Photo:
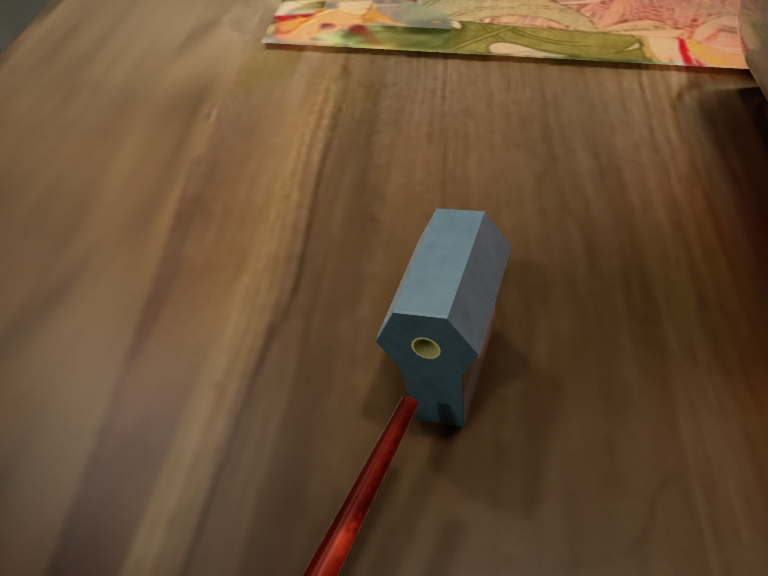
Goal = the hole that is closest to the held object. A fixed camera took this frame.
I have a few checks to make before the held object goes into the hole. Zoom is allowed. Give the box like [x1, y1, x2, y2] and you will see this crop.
[310, 300, 530, 520]
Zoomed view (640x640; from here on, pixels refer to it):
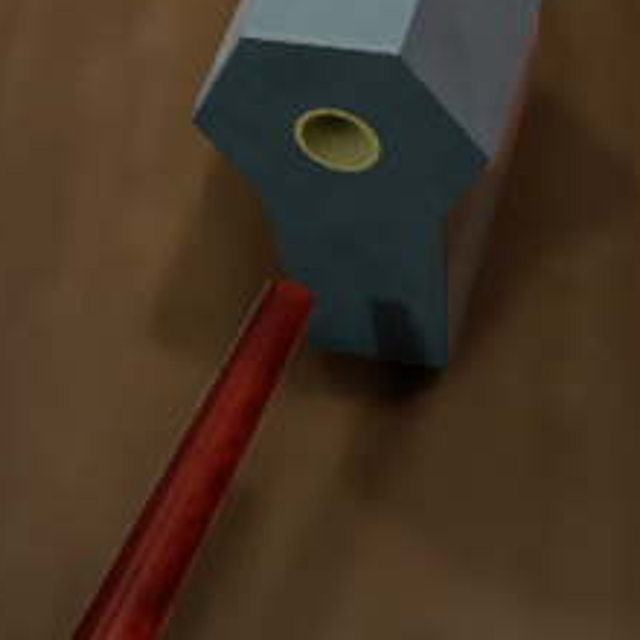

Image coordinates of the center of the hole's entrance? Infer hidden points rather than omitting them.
(337, 140)

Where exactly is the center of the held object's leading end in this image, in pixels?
(295, 286)

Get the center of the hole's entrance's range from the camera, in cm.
14.7 cm

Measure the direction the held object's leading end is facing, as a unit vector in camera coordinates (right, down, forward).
[0.43, -0.67, 0.61]

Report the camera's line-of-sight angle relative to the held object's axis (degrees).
59°

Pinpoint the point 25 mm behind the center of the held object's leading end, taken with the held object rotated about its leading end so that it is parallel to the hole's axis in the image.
(176, 617)

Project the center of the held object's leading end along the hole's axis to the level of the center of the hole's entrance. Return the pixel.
(336, 174)

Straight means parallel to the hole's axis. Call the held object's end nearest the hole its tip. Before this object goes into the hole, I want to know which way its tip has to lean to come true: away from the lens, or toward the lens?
Away from the lens

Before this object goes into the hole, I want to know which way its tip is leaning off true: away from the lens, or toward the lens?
Toward the lens

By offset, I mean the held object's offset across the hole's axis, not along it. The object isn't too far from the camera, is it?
Yes, it is.

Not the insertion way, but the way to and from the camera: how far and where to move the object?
3.6 mm closer to the camera

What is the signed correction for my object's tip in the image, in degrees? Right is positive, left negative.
-7°

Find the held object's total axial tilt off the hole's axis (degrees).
8°
